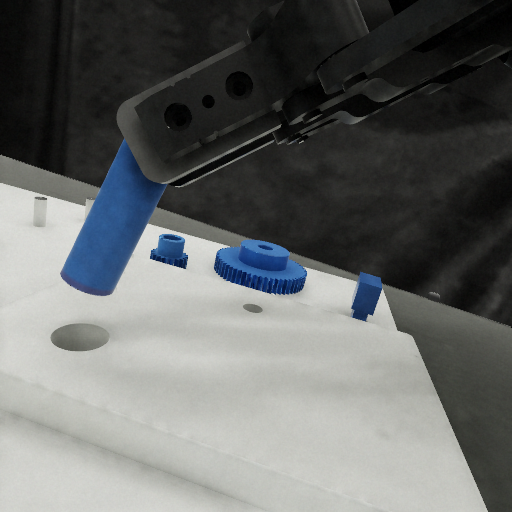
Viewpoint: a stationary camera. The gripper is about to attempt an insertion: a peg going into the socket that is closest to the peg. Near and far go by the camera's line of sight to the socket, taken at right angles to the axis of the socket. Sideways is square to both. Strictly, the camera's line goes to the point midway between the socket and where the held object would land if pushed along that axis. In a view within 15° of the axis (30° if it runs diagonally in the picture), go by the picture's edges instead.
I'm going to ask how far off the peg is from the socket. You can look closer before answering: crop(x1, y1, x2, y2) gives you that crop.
crop(0, 130, 270, 400)
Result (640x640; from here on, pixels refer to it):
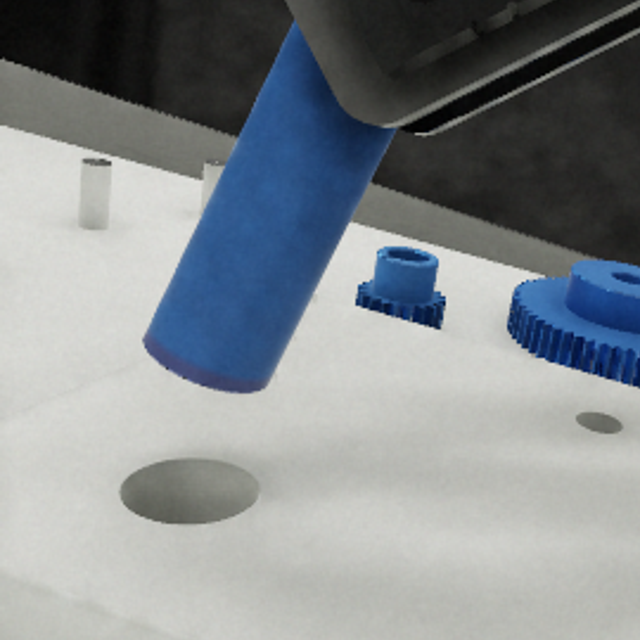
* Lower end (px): (206, 363)
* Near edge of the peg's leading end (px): (204, 389)
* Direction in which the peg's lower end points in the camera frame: [-0.48, 0.87, 0.11]
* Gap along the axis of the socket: 18 mm
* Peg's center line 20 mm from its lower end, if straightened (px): (220, 213)
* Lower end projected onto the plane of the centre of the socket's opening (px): (194, 488)
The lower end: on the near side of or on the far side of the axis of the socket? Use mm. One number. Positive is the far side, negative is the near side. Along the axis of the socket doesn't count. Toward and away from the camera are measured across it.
0
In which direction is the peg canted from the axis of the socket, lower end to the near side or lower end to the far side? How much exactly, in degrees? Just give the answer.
1° to the near side
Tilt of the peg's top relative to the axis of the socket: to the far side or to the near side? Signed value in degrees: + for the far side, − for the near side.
1
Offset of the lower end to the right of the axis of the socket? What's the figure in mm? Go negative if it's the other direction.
0
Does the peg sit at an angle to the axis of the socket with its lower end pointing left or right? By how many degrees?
18° left
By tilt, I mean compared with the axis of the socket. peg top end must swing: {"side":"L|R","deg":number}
{"side":"L","deg":18}
